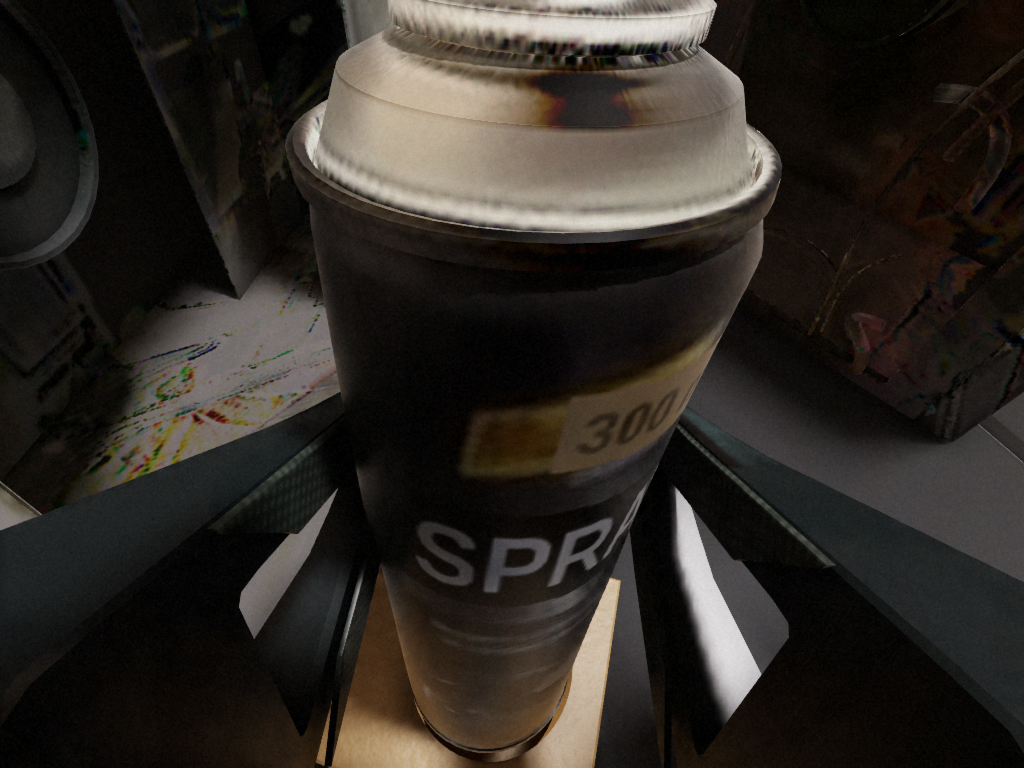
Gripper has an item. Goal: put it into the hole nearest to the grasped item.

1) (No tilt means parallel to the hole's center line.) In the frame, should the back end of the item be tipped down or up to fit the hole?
down
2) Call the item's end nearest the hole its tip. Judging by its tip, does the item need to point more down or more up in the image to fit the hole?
up
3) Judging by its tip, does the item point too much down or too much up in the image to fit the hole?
down
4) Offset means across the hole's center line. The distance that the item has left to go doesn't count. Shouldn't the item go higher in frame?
No
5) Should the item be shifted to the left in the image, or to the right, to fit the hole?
It should be shifted to the right.
